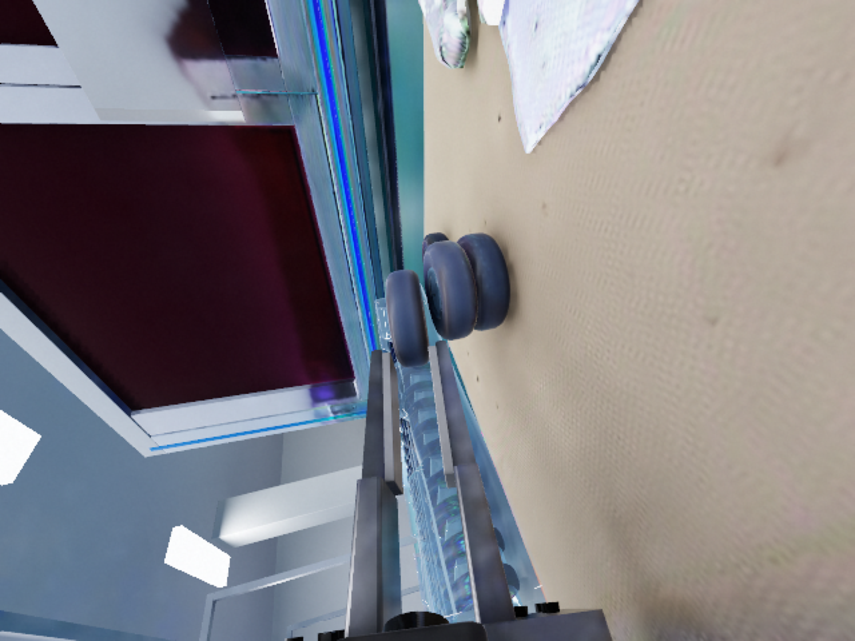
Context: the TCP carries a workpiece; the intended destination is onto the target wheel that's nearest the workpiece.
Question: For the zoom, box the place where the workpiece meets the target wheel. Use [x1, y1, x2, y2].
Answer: [310, 200, 510, 400]
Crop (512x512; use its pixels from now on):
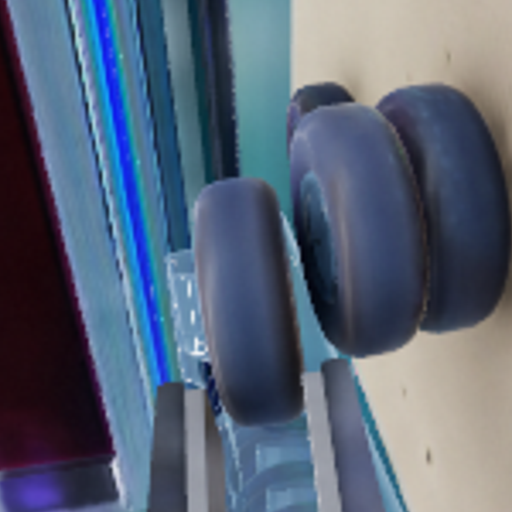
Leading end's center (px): (294,296)
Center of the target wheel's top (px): (312,238)
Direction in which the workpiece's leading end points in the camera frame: [0.99, -0.15, -0.01]
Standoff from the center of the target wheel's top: 4.4 mm
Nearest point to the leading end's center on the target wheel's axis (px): (287,242)
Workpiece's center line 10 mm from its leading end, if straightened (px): (238,306)
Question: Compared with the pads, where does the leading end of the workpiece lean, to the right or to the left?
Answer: Right
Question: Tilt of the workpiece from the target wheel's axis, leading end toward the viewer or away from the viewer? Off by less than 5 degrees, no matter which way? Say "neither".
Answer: Toward
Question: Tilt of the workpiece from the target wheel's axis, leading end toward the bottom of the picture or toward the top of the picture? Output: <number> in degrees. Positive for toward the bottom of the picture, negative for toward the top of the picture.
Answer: 1
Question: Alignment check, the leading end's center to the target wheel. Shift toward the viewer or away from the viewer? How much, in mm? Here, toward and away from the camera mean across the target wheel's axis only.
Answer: Hard to tell from this view: probably between 12.0 mm toward and 1.0 mm away. I'd look again from closer, or from another side.
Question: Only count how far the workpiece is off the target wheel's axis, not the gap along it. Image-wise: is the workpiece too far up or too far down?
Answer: Too far down
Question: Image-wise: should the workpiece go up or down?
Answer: Up
